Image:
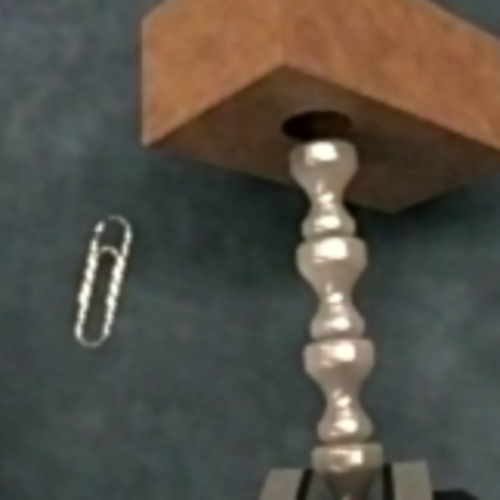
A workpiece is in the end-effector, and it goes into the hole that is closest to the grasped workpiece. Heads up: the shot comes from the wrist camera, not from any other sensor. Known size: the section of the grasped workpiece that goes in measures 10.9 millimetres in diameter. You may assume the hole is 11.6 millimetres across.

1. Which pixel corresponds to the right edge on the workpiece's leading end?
[355, 145]
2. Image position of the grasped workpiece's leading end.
[322, 148]
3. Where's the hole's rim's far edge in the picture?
[317, 140]
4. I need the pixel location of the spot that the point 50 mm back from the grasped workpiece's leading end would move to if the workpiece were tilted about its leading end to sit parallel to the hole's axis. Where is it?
[348, 455]
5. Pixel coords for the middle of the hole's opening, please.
[316, 126]
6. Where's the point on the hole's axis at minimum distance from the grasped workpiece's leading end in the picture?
[317, 139]
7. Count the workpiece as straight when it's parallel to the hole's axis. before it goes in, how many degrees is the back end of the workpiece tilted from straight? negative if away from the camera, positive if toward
-5°
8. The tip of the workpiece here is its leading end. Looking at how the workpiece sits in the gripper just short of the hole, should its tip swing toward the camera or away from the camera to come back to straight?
Its tip should swing 5° away from the camera.
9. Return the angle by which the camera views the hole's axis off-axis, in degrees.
65°
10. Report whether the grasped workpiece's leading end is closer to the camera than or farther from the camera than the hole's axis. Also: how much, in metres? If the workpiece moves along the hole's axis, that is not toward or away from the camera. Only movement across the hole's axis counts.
Farther, 0.0039 m
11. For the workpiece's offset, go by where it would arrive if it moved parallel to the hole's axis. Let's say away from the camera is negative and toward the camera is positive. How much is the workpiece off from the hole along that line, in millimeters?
-3.9 mm
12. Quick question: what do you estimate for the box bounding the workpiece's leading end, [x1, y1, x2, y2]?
[289, 137, 355, 158]
